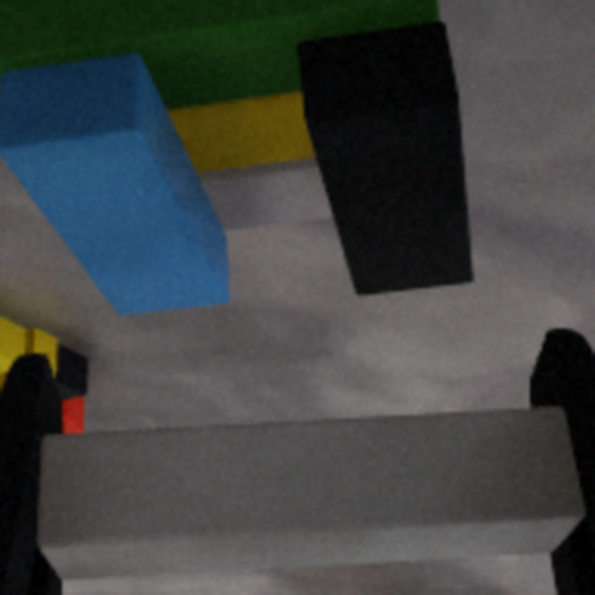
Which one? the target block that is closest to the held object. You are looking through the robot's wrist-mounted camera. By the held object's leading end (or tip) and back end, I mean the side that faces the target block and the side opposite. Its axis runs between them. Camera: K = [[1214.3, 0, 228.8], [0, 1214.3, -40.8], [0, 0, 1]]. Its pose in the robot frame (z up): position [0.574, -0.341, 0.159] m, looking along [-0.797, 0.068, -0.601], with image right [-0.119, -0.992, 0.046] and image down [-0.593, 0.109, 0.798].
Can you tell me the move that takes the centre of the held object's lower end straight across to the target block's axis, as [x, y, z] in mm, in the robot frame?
[-4.3, 3.4, 0.0]
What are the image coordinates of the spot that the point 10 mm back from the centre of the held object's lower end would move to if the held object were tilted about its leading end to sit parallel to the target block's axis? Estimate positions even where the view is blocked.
(309, 548)
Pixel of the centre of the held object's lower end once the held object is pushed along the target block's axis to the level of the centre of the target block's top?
(275, 116)
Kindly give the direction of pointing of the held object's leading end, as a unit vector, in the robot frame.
[0.00, 0.00, -1.00]
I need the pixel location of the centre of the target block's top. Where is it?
(251, 136)
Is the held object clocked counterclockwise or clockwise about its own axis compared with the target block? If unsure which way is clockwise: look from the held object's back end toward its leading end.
Clockwise
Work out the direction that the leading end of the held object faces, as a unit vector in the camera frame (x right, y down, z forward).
[-0.05, -0.80, 0.60]
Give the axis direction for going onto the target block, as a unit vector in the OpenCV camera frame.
[-0.05, -0.80, 0.60]
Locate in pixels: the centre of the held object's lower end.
(301, 442)
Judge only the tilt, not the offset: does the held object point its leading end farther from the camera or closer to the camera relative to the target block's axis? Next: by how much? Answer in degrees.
0°
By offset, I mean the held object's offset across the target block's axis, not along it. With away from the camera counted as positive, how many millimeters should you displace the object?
4 mm
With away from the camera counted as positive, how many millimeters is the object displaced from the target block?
-4 mm
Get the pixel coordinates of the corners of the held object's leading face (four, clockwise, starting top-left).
(40, 433), (565, 404), (535, 450), (62, 477)
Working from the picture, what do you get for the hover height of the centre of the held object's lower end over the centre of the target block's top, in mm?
38 mm
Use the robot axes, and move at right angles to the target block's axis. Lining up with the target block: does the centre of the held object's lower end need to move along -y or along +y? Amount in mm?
+y, 3 mm
